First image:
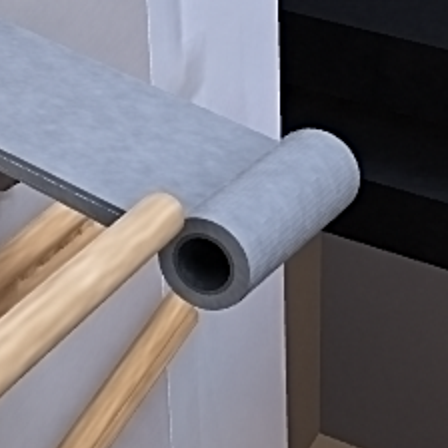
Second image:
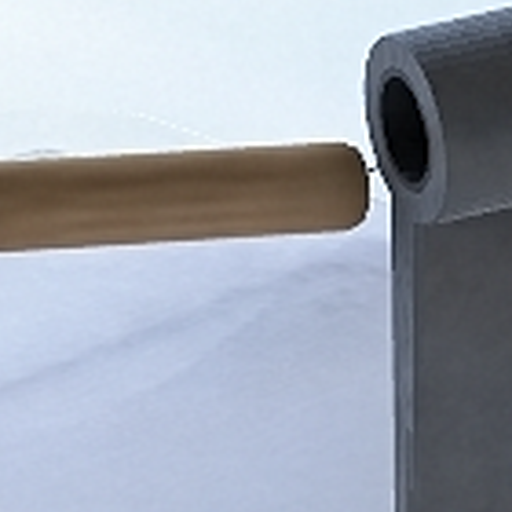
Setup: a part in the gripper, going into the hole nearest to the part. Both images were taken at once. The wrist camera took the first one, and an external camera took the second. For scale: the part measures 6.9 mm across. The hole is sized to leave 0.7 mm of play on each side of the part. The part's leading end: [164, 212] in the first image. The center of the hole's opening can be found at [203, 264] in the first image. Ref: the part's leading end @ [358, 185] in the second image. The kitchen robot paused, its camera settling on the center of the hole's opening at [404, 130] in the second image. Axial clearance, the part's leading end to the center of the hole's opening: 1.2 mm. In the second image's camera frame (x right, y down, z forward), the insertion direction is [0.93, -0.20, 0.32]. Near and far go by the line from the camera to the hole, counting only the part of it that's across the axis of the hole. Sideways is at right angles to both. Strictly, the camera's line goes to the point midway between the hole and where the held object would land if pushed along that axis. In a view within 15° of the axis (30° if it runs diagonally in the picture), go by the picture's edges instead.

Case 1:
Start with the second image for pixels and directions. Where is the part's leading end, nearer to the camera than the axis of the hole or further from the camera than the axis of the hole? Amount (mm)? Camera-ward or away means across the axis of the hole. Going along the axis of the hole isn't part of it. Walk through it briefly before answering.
The second image: leading end at [358, 185], hole at [404, 130]
The first image: leading end at [164, 212], hole at [203, 264]
Let g be the gap along the axis, d the offset away from the second image's camera, and s the offset downward in the second image
s ≈ 3.4 mm
In the second image it looks 4.4 mm out along the axis: 0.93 g + 0.38 d = 4.4
In the first image it looks -9.2 mm across the axis (down is positive): -0.86 d - 0.52 s = -9.2
Solving: g = 1.2 mm, d = 8.6 mm
Final answer: further, 8.6 mm
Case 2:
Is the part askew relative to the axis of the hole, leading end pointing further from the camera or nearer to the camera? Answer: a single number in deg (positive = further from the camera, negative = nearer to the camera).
-2
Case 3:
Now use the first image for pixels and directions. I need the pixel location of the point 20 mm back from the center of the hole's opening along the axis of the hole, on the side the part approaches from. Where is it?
[135, 319]
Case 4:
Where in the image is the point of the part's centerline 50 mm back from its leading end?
[19, 339]
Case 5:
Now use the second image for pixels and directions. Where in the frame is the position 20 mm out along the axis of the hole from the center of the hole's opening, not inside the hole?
[162, 183]
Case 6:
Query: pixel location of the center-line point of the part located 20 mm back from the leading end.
[110, 200]
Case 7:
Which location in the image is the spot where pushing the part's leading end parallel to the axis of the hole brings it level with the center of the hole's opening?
[372, 182]
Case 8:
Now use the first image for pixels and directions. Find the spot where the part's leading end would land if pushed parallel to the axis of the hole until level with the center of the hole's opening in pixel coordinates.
[168, 209]
